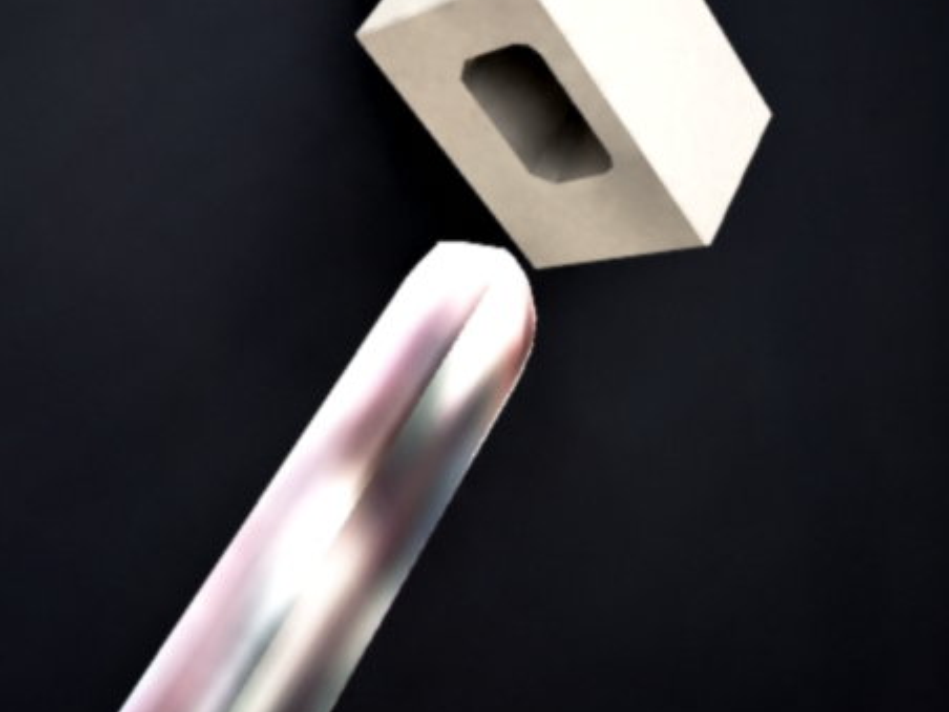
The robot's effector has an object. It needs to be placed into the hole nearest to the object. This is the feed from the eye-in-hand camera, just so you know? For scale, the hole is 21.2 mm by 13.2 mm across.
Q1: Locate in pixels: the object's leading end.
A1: (497, 272)

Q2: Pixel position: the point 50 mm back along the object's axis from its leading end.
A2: (264, 653)

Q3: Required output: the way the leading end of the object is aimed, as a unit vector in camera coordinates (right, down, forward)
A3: [0.50, -0.73, 0.47]

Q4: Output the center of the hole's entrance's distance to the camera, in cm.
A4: 14.8 cm

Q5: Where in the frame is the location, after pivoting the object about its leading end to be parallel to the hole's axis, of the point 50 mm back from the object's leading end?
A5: (272, 656)

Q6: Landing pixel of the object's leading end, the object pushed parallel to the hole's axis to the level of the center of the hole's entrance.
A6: (575, 140)

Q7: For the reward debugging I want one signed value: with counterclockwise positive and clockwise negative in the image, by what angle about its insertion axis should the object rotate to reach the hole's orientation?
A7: 20.3°

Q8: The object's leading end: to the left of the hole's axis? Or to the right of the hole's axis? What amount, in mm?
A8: right, 5.7 mm

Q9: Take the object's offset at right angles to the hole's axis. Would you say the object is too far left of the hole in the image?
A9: No

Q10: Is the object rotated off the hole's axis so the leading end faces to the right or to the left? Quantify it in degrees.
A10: right, 0.9°

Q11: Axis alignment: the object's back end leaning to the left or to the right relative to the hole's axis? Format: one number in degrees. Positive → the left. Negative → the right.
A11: +0.9

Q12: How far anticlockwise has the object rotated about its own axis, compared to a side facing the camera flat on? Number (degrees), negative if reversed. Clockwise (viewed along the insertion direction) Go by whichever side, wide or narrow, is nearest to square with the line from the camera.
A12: +35.0
